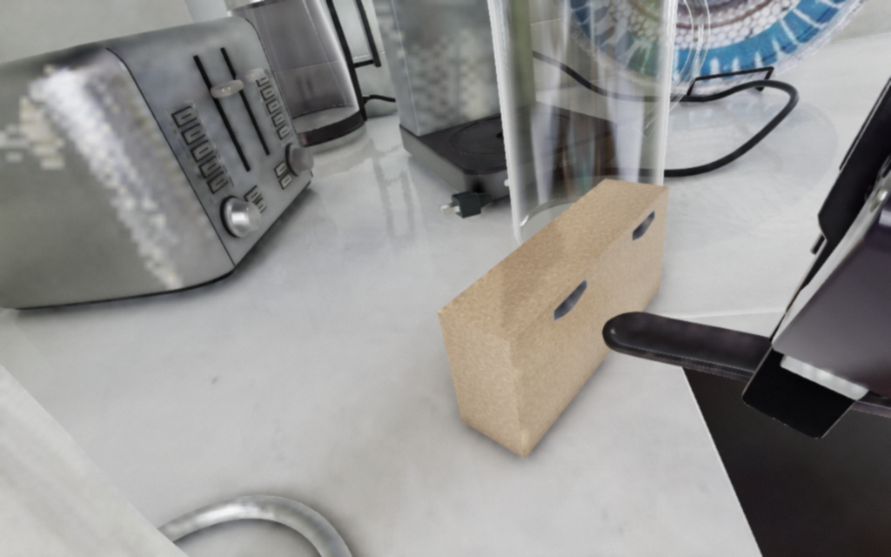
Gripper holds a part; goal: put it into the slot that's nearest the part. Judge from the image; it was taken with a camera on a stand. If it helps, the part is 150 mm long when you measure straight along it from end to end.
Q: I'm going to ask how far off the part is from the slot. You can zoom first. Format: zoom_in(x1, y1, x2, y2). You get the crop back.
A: zoom_in(530, 190, 830, 490)
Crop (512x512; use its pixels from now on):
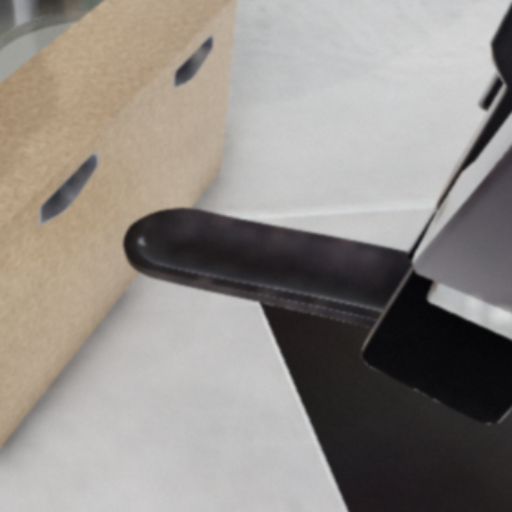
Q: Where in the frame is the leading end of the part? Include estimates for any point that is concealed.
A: (129, 231)
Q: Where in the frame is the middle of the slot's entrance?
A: (70, 191)
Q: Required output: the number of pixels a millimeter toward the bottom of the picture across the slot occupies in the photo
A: 3.8
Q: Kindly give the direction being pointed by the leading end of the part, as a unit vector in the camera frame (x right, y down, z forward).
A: [-0.71, -0.16, 0.68]
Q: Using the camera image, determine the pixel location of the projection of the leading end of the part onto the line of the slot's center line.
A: (147, 216)
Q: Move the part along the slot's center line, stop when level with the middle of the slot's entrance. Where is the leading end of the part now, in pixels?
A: (50, 204)
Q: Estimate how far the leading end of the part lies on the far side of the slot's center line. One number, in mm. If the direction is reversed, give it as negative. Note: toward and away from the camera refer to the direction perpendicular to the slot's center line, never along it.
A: -8.6
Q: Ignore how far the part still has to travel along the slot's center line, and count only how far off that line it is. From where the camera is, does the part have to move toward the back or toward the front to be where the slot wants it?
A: back
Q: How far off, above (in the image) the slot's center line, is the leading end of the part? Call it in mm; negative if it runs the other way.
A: -5.0
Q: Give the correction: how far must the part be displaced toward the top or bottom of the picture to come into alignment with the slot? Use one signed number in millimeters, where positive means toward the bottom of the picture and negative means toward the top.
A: -5.0 mm
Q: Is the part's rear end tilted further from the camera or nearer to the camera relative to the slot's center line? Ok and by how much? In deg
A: Nearer, 3 deg
